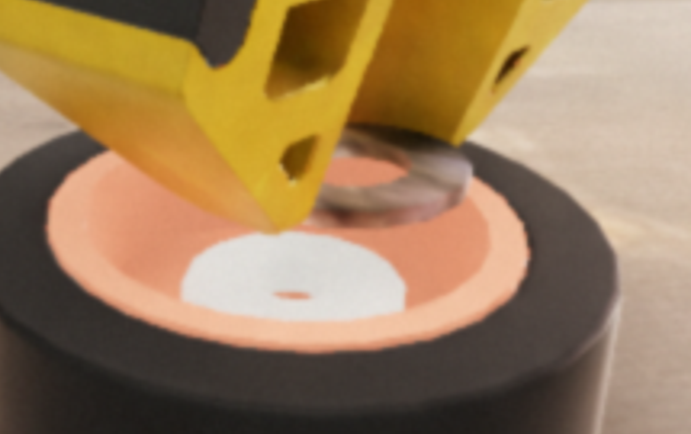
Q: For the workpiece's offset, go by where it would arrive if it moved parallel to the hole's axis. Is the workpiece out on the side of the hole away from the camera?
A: Yes
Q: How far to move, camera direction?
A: 6.4 mm toward the camera.
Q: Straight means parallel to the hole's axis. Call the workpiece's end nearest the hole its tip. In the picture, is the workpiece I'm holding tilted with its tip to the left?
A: No
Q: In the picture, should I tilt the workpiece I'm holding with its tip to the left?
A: Yes
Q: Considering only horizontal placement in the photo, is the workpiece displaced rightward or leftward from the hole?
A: It's displaced rightward.
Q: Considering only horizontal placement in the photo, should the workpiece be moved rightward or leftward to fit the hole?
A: It should be moved leftward.
